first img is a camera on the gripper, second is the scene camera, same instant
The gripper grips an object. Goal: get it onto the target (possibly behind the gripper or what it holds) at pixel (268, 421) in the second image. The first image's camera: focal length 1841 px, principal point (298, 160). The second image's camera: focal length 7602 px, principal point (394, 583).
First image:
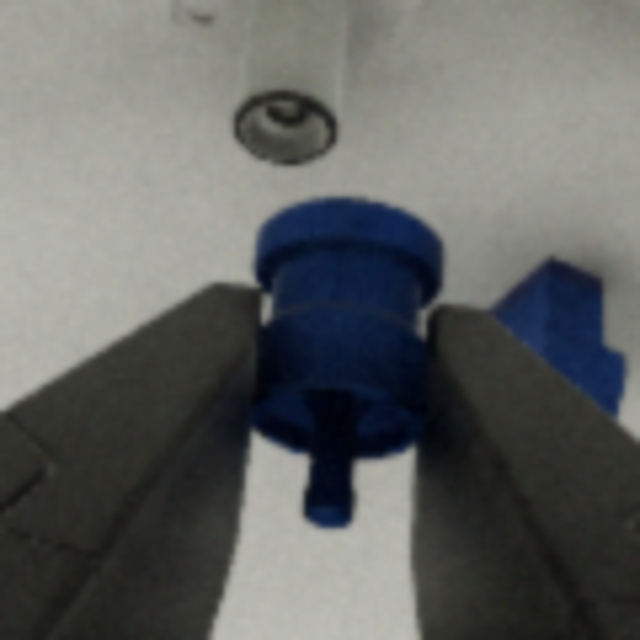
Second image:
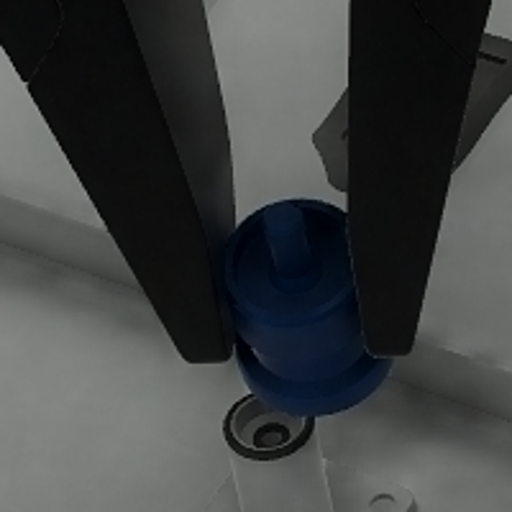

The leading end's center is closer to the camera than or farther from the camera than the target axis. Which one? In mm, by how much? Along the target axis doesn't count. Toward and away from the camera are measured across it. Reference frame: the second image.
Closer, 2 mm
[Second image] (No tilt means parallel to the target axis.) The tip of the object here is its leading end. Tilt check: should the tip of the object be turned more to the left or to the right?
left
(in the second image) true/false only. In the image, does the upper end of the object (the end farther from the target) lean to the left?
true
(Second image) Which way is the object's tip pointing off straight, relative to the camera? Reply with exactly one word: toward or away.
away
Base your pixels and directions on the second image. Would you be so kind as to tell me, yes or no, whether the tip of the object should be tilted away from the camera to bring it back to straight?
No
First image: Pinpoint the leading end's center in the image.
(350, 242)
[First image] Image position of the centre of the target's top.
(284, 132)
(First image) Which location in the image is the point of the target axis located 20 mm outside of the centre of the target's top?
(260, 336)
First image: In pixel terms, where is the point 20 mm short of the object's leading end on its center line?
(328, 490)
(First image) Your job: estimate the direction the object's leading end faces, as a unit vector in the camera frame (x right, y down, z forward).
[0.09, -0.85, 0.52]
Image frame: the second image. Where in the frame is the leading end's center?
(317, 350)
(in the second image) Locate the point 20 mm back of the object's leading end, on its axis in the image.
(283, 232)
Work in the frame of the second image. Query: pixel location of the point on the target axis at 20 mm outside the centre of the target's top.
(236, 275)
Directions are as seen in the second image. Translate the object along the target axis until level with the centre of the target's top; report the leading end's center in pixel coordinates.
(332, 423)
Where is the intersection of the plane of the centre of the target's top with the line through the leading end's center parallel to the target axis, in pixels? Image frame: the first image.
(358, 144)
